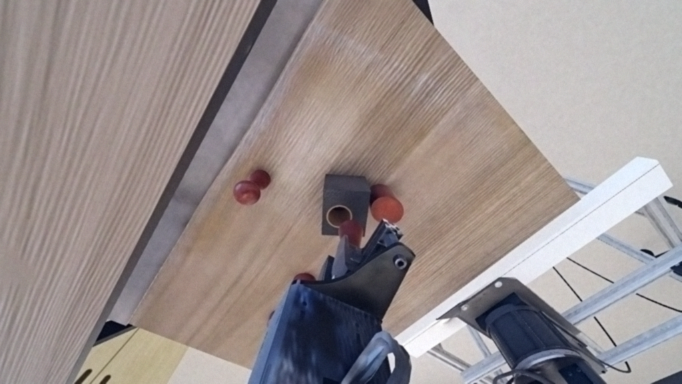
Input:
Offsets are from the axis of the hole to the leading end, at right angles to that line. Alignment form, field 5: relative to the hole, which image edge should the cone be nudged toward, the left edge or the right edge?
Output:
Left edge
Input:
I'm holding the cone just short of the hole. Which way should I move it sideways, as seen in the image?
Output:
Left.
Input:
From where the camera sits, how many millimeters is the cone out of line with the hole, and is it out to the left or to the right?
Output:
11.0 mm, to the right
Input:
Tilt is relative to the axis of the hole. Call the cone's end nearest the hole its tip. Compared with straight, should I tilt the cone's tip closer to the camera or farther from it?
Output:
Closer to the camera.
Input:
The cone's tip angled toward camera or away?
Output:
away
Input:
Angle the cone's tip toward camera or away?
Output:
toward
